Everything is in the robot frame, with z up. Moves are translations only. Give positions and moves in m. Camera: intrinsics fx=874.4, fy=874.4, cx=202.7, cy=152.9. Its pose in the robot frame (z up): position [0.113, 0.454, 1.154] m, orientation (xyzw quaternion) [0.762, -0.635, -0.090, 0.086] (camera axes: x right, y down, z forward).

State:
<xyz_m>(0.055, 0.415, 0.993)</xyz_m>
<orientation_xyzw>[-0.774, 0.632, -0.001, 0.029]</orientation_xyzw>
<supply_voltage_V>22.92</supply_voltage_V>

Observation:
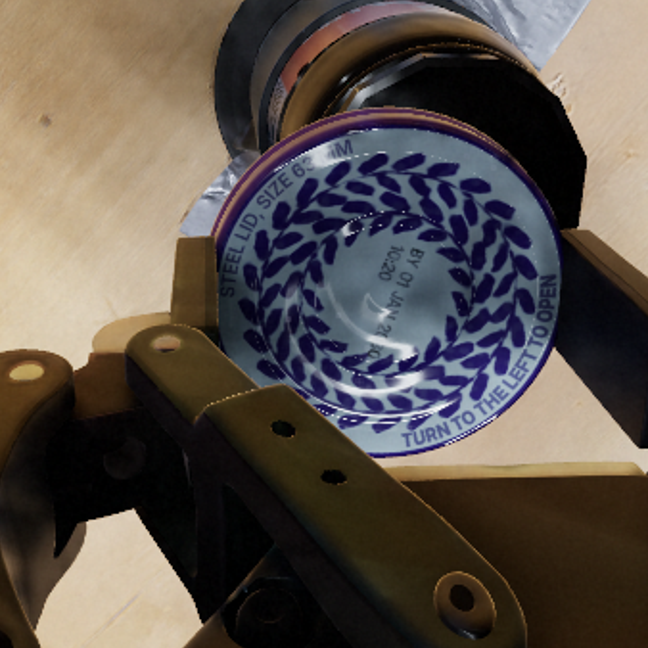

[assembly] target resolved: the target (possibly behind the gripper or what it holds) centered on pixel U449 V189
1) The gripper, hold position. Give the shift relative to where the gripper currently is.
(0.000, 0.000, 0.000)
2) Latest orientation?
[-0.774, 0.632, -0.001, 0.029]
